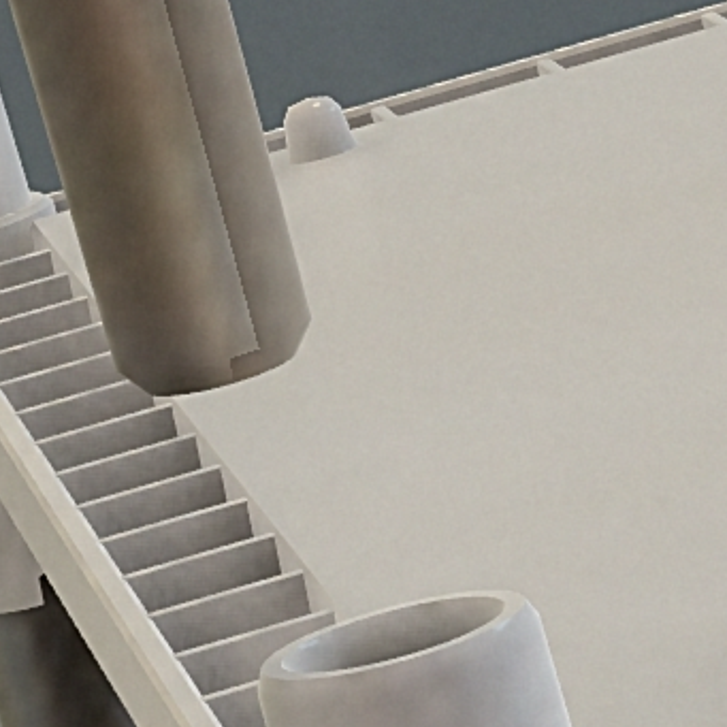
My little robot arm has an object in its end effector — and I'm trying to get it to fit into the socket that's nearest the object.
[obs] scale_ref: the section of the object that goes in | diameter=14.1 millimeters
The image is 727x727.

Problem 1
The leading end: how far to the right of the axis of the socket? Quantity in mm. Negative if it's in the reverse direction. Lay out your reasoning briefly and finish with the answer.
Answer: Leading end at [221, 376], socket at [393, 634]
Gap along the axis ≈ 19.6 mm
Pushed straight in, it lands at [296, 646]
Its miss has a component of 96.9 px left
Scale that way ≈ 14.51 px/mm
Offset = 96.9 / 14.51 = 6.7 mm
So: -6.7
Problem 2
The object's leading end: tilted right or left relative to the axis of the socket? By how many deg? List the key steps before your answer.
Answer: Leading end at [221, 376]
20 mm back along its center line: [149, 94]
If it were straight, that would be at [143, 96]
The difference has a component of 5.5 px right
At about 14.7 px/mm, that's 5.5 / 14.7 = 0.4 mm
Its tail end leans asin(0.4 / 20) = 1° that way, so its leading end points left
So: left, 1°
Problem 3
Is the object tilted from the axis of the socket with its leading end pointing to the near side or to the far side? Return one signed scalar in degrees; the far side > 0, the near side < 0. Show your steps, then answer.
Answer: Leading end at [221, 376]
20 mm back along its center line: [149, 94]
If it were straight, that would be at [143, 96]
The difference has a component of 0.8 px to the far side
At about 1.98 px/mm, that's 0.8 / 1.98 = 0.4 mm
Its tail end leans asin(0.4 / 20) = 1° that way, so its leading end points to the near side
So: -1
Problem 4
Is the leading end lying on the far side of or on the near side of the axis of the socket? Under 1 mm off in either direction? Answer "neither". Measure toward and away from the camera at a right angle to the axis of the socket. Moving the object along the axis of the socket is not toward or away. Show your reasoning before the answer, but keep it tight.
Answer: Leading end at [221, 376], socket at [393, 634]
Gap along the axis ≈ 19.6 mm
Pushed straight in, it lands at [296, 646]
Its miss has a component of 13.7 px to the far side
Scale that way ≈ 2.95 px/mm
Offset = 13.7 / 2.95 = 4.6 mm
So: far side
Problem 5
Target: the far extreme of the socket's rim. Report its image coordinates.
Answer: [386, 612]
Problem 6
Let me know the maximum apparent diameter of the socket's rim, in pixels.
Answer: 222 px
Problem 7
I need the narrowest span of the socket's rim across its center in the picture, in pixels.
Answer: 45 px
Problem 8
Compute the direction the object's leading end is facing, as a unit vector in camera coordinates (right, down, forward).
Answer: [0.23, 0.95, 0.21]
